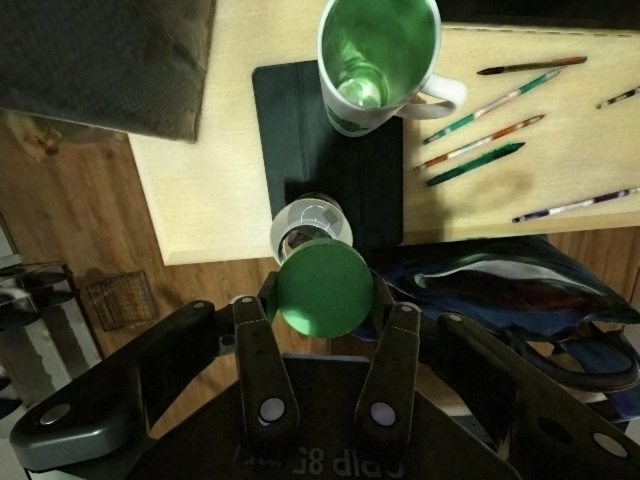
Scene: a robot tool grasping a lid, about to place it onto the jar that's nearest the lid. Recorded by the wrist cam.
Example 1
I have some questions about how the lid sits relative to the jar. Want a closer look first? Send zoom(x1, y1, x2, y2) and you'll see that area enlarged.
zoom(250, 180, 400, 330)
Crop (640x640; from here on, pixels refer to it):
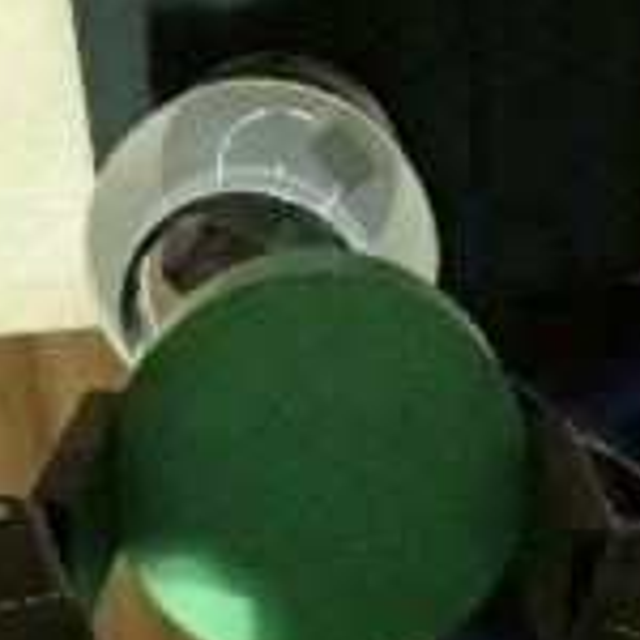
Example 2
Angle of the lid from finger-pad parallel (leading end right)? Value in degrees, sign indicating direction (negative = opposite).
0
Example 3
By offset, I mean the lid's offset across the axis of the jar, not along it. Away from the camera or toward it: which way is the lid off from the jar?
away
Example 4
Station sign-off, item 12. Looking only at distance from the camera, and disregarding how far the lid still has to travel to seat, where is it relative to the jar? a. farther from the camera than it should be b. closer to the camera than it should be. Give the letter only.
a
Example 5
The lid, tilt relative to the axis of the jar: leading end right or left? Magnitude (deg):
0 degrees
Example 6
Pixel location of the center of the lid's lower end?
(317, 437)
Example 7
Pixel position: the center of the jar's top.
(245, 314)
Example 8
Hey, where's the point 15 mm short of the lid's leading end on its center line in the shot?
(317, 473)
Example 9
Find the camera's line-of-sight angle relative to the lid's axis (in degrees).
20 degrees
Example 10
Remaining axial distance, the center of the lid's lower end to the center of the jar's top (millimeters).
Unclear at this size: about 29 to 49 mm. A closer look would help.
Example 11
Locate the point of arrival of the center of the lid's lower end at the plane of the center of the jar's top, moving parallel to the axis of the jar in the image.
(319, 354)
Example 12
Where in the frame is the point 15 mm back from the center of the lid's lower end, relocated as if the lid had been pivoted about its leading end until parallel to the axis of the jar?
(316, 482)
